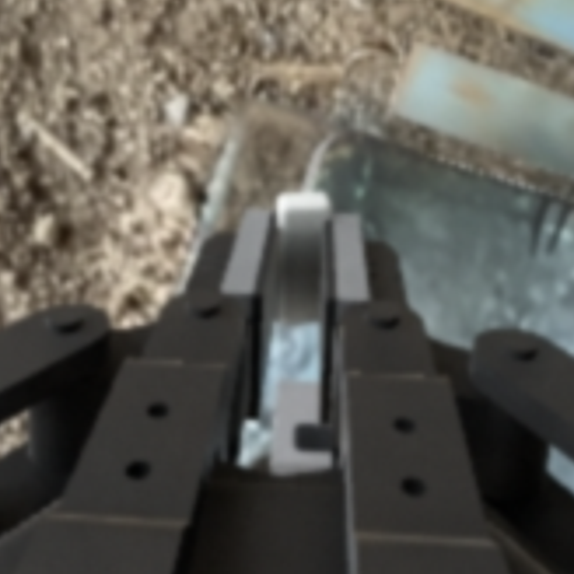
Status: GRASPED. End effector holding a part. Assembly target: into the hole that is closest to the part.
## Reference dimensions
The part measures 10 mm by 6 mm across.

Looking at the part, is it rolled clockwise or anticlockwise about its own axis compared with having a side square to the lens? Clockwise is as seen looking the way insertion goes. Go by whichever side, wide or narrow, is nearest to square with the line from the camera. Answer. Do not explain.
anticlockwise
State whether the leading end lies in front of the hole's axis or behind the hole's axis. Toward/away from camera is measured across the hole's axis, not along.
behind
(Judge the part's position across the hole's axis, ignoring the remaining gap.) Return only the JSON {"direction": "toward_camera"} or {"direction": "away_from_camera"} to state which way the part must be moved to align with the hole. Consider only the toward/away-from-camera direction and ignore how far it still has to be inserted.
{"direction": "toward_camera"}
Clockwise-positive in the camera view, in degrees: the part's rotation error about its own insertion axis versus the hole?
-12°
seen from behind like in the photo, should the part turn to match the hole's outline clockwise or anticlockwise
clockwise
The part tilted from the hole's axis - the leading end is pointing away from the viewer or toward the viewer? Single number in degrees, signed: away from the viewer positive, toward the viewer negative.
0
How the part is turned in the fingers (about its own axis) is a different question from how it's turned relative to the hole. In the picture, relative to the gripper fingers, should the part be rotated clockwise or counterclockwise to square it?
It should be rotated clockwise.
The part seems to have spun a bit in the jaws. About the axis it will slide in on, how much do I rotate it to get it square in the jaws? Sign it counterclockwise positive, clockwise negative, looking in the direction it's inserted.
-13°
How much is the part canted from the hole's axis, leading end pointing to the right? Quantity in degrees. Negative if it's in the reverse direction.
0
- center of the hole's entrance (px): (322, 438)
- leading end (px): (299, 318)
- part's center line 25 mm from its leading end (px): (304, 211)
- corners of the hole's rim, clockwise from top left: (296, 424), (347, 426), (348, 453), (295, 450)
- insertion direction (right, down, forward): [-0.04, 0.92, 0.39]
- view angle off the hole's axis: 44°
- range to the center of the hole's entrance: 18.3 cm
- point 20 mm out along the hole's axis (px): (327, 362)
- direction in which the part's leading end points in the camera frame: [-0.03, 0.92, 0.39]
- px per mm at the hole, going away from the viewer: 3.8
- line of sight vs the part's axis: 51°
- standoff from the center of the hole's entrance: 26 mm
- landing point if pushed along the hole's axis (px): (294, 414)
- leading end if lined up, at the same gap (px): (328, 339)
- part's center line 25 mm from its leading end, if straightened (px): (304, 211)
